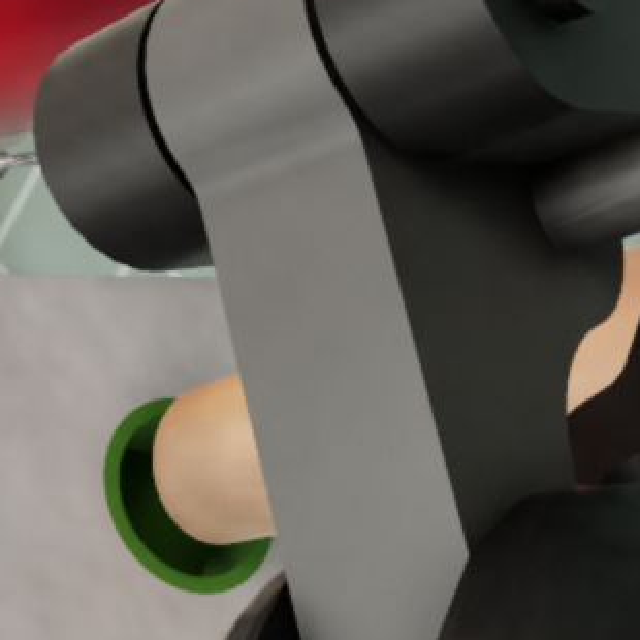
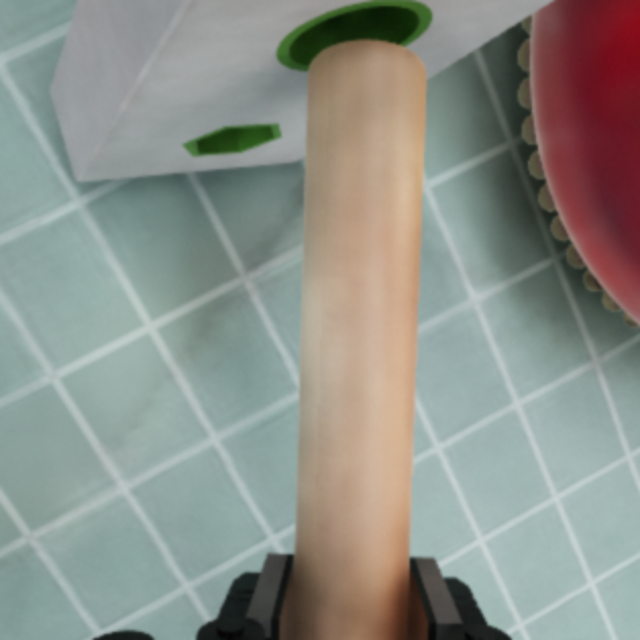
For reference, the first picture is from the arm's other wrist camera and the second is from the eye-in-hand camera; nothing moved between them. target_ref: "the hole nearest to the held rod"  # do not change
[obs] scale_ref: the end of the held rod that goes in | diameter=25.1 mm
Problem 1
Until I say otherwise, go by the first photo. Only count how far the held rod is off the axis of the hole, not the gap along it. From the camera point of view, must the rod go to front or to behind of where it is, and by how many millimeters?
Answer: To front, 1.1 mm
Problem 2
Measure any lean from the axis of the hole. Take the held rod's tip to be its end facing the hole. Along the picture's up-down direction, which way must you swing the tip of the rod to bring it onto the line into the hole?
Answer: Downward
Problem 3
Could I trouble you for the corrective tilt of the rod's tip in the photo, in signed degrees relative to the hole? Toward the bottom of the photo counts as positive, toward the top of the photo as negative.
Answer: +14°
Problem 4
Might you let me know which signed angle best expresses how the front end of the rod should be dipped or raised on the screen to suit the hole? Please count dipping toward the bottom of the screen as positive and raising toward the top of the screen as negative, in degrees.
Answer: +14°
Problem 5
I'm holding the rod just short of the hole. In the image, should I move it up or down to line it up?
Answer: down
